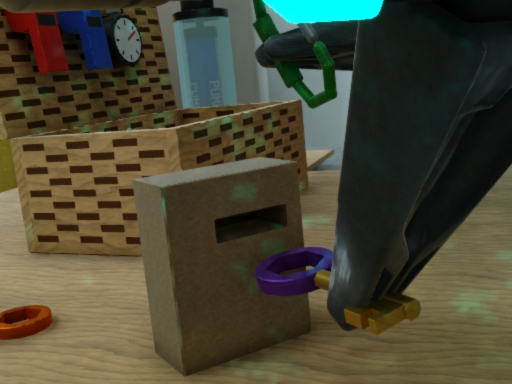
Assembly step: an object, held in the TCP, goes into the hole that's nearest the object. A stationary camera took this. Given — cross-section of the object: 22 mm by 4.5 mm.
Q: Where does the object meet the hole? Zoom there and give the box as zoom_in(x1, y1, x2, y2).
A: zoom_in(160, 74, 470, 384)
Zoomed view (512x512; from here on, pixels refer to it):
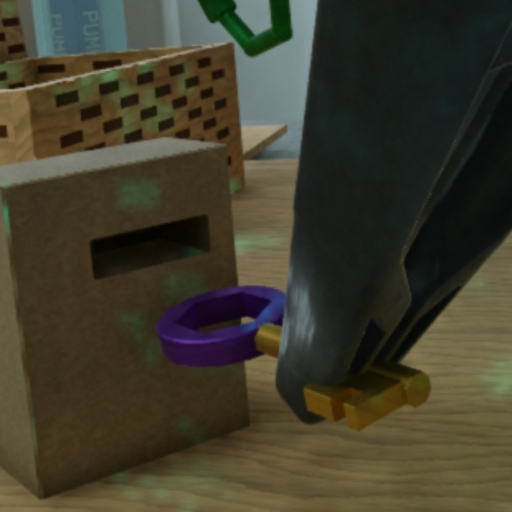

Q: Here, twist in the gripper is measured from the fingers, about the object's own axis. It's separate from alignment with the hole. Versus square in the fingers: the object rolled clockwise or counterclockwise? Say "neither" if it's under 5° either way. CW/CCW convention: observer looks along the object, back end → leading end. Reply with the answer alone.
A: Counterclockwise

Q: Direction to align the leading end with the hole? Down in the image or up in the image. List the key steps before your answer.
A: Leading end at (188,311), hole at (152,246)
Gap along the axis ≈ 12.6 mm
Pushed straight in, it lands at (149,297)
Its miss has a component of 49.5 px down in the image
Scale that way ≈ 5.6 px/mm
Offset = 49.5 / 5.6 = 8.8 mm
=> Up

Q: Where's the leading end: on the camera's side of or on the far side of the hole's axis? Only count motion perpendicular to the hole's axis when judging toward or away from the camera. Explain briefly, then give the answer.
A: Leading end at (188,311), hole at (152,246)
Gap along the axis ≈ 12.6 mm
Pushed straight in, it lands at (149,297)
Its miss has a component of 13.7 px away from the camera
Scale that way ≈ 4.7 px/mm
Offset = 13.7 / 4.7 = 2.9 mm
=> Far side

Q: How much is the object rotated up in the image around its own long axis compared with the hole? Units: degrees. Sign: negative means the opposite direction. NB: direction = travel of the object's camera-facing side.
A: -8

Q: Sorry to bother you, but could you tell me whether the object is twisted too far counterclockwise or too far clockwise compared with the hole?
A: Counterclockwise

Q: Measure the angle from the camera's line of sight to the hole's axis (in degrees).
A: 32°

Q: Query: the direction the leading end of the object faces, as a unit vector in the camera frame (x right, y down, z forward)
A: [-0.53, -0.09, 0.85]
